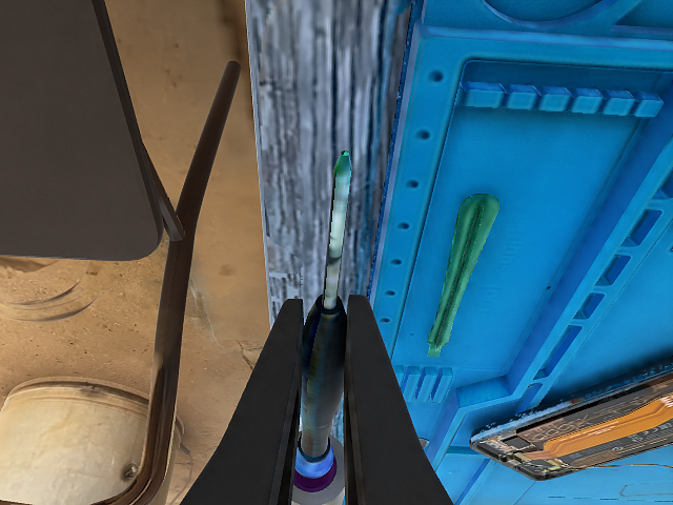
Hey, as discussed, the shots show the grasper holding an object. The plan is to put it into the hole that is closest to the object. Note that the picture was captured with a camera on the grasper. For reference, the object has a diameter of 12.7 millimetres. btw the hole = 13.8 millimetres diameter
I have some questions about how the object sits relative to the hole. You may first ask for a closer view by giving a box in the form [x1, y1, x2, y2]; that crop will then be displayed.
[220, 360, 360, 500]
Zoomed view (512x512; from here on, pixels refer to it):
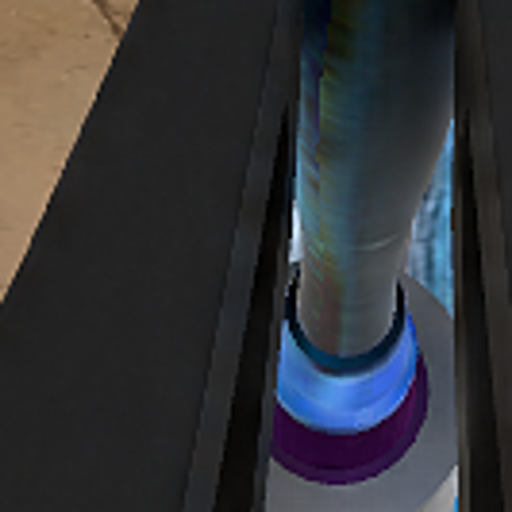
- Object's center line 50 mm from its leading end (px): (367, 103)
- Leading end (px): (340, 356)
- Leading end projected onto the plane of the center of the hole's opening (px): (336, 391)
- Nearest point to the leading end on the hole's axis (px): (341, 353)
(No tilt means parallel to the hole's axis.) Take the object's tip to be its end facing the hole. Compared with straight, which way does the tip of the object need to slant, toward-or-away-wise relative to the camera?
Toward the camera
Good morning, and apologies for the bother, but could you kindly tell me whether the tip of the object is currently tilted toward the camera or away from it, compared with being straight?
Away
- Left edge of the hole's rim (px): (258, 379)
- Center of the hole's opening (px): (337, 387)
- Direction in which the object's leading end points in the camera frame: [-0.07, 0.64, 0.77]
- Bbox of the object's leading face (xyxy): [264, 280, 415, 437]
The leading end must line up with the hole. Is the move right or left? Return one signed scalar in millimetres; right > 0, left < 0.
0.0
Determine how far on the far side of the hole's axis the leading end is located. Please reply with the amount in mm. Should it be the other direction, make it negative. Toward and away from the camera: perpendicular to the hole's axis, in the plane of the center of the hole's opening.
-0.3
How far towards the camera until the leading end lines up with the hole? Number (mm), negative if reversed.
-0.3
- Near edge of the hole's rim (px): (328, 470)
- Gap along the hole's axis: 7.6 mm
